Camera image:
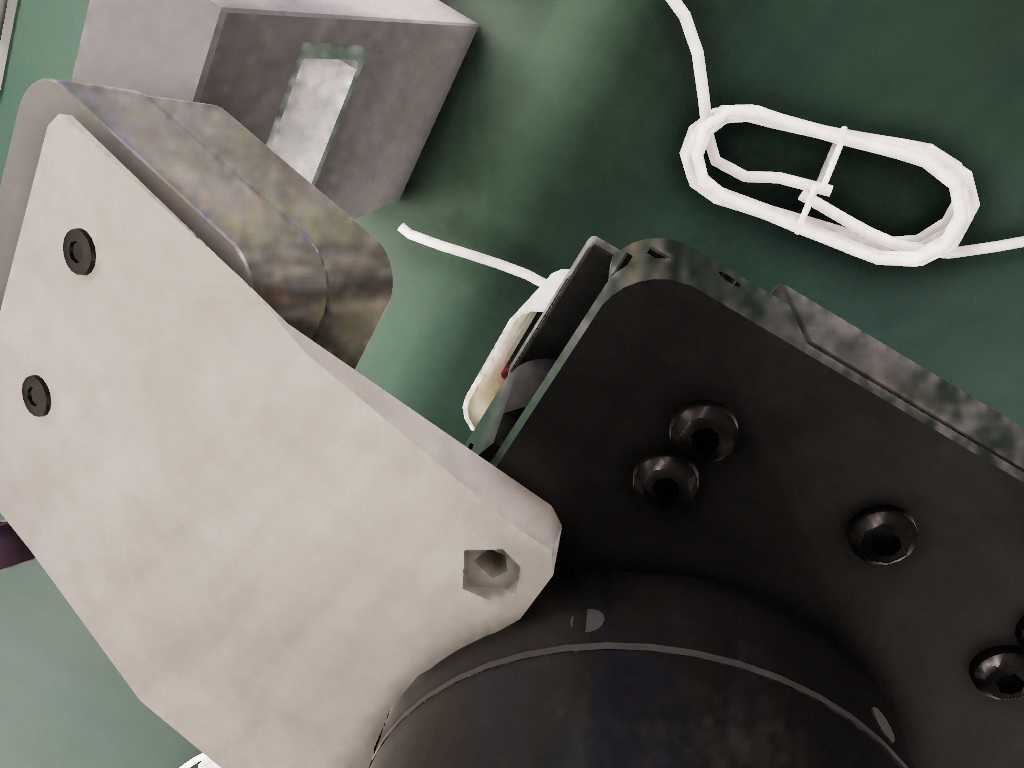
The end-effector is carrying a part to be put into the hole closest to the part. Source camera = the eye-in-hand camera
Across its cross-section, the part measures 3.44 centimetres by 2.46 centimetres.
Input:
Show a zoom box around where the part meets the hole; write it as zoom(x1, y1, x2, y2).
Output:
zoom(120, 0, 730, 610)
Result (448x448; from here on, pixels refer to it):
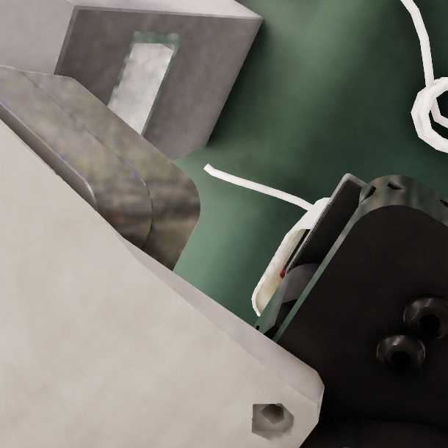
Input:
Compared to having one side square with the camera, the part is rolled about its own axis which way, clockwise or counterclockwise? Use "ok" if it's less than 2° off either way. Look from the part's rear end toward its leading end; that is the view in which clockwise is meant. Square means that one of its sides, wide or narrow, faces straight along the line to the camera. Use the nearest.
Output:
counterclockwise
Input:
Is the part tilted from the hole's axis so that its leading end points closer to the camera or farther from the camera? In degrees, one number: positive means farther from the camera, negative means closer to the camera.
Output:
-1
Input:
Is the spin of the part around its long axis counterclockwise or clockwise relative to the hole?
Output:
counterclockwise
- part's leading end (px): (283, 246)
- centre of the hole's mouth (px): (135, 100)
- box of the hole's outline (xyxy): [91, 41, 177, 161]
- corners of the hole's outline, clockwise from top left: (134, 42), (177, 41), (136, 146), (91, 161)
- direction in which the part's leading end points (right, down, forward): [-0.85, -0.53, 0.02]
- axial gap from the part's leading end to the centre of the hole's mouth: 57.8 mm
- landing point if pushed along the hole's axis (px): (111, 140)
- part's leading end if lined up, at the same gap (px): (307, 206)
